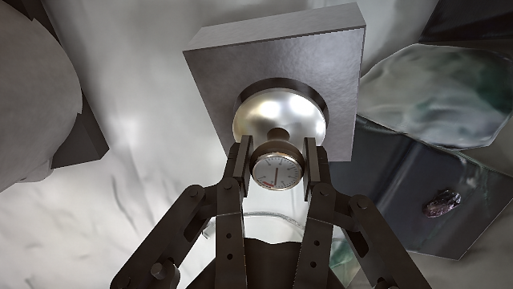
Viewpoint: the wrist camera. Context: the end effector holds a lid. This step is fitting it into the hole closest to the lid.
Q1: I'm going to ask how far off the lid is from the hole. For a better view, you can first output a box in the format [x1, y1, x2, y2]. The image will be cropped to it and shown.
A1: [190, 50, 360, 220]
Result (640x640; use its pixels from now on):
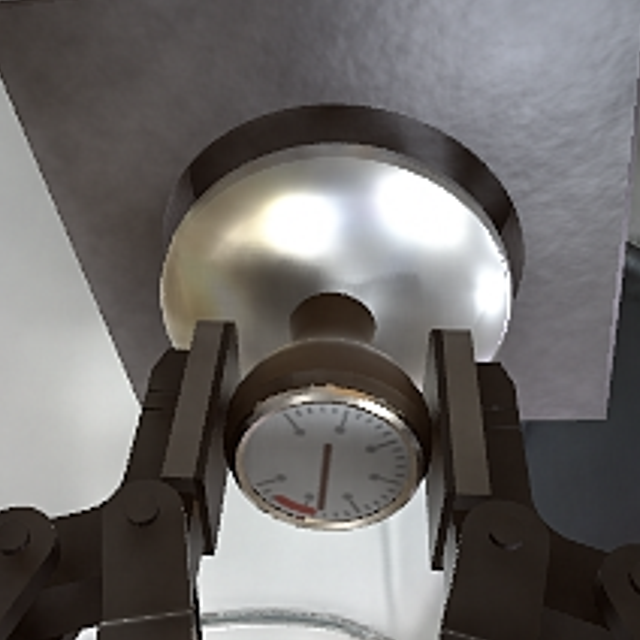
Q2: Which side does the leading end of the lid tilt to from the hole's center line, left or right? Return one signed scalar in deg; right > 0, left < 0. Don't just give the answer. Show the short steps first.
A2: Leading end at (333, 303)
30 mm back along its center line: (328, 397)
If it were straight, that would be at (318, 411)
The difference has a component of 8.5 px right
At about 5.41 px/mm, that's 8.5 / 5.41 = 1.6 mm
Its rear end leans asin(1.6 / 30) = 3° that way, so its leading end points left
Final answer: -3
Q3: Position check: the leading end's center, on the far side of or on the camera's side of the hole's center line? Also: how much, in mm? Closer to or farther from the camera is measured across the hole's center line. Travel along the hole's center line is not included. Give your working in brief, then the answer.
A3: Leading end at (333, 303), hole at (337, 265)
Gap along the axis ≈ 8.0 mm
Pushed straight in, it lands at (336, 279)
Its miss has a component of 13.7 px away from the camera
Scale that way ≈ 3.56 px/mm
Offset = 13.7 / 3.56 = 3.8 mm
Final answer: Far side, 3.8 mm
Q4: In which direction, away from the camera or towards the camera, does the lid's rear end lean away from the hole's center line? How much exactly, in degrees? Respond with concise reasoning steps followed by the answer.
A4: Leading end at (333, 303)
30 mm back along its center line: (328, 397)
If it were straight, that would be at (318, 411)
The difference has a component of 14.3 px towards the camera
At about 3.54 px/mm, that's 14.3 / 3.54 = 4.0 mm
Its rear end leans asin(4.0 / 30) = 8° that way, so its leading end points away from the camera
Final answer: Towards, 8 degrees
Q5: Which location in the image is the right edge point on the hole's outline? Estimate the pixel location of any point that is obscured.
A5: (518, 288)
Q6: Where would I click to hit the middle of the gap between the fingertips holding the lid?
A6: (330, 381)
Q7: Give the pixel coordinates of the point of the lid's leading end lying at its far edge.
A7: (316, 429)
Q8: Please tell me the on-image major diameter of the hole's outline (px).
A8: 362 px
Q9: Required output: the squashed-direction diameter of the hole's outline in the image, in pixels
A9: 281 px
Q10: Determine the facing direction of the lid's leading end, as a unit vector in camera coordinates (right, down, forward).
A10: [0.10, -0.62, 0.78]
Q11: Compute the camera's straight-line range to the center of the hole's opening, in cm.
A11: 19.2 cm
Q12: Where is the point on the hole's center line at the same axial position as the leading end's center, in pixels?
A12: (334, 290)
